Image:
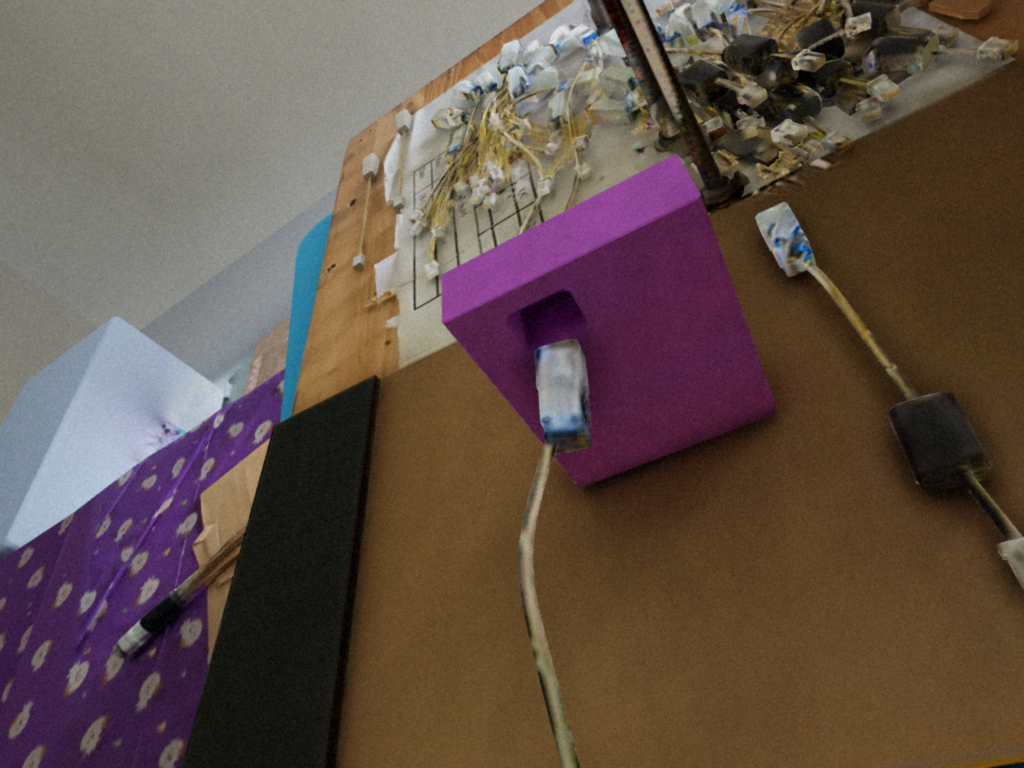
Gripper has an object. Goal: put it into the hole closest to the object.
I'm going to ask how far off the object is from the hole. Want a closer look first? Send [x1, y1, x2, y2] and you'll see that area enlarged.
[430, 250, 660, 480]
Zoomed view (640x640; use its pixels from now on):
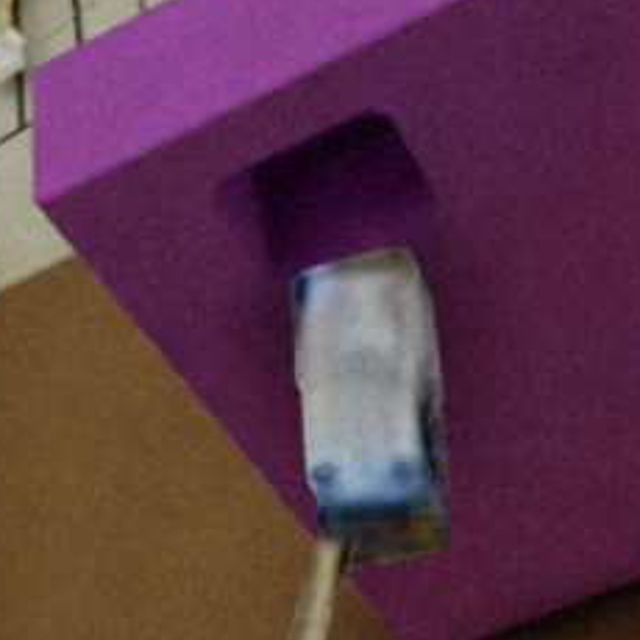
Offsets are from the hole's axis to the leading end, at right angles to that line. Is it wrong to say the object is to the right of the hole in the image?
No
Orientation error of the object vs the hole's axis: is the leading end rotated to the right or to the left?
Right
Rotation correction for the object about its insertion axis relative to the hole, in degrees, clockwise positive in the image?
-7
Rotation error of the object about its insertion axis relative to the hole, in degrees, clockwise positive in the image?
+7
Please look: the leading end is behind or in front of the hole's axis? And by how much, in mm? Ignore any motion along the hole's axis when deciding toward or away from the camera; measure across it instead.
10 mm behind
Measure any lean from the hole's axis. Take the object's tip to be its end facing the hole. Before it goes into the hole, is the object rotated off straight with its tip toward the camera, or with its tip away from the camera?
It's rotated with its tip toward the camera.
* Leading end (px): (360, 284)
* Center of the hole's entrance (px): (327, 202)
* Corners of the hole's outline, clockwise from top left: (201, 188), (381, 102), (449, 215), (278, 293)
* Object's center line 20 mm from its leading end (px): (382, 450)
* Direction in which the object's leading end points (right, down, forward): [-0.04, -0.75, 0.66]
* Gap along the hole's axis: 1 mm
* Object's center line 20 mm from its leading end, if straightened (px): (392, 440)
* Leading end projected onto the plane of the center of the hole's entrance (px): (358, 275)
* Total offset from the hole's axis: 10 mm
